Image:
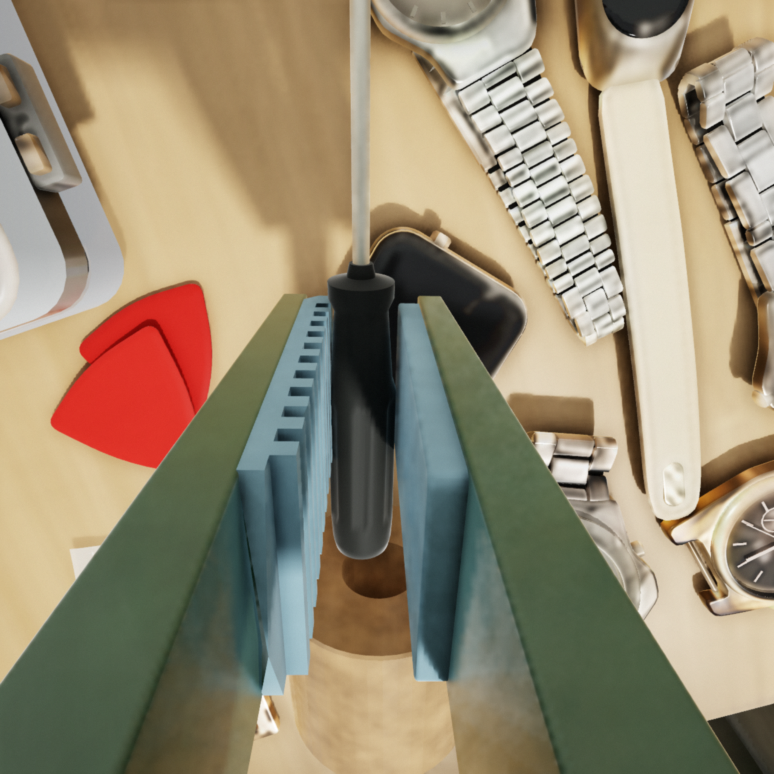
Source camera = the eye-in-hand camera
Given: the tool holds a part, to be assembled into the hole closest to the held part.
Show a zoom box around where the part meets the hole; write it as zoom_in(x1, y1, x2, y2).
zoom_in(120, 320, 490, 690)
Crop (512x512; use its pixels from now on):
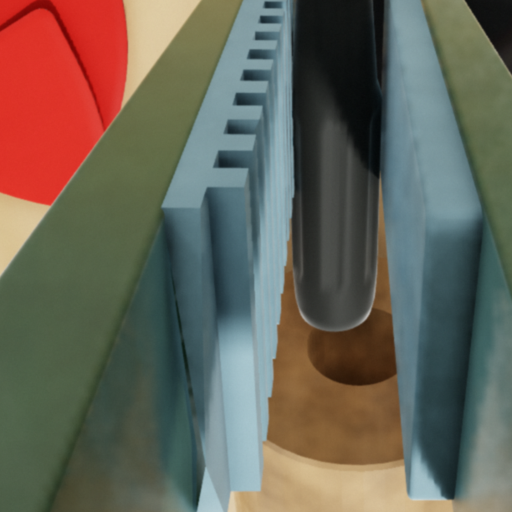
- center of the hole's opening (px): (359, 343)
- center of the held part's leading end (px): (335, 310)
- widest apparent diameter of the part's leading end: 74 px
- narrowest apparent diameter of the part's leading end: 53 px
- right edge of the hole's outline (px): (412, 341)
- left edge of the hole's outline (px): (306, 345)
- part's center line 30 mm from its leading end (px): (334, 103)
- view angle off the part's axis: 46 deg
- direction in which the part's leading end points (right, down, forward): [-0.02, 0.89, 0.46]
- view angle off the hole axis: 45 deg
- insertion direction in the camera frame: [0.00, 0.90, 0.44]
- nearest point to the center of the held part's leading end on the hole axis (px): (358, 284)
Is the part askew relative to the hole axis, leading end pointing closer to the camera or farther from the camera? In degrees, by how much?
farther, 1 deg
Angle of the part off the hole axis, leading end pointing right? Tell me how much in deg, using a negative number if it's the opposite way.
-1
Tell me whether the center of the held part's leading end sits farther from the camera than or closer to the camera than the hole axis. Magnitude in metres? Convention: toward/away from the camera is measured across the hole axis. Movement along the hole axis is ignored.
closer, 0.005 m
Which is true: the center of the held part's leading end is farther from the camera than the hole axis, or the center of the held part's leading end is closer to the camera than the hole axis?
closer
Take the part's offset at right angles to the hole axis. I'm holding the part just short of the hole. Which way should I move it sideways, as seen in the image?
Right.
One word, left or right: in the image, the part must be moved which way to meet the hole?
right
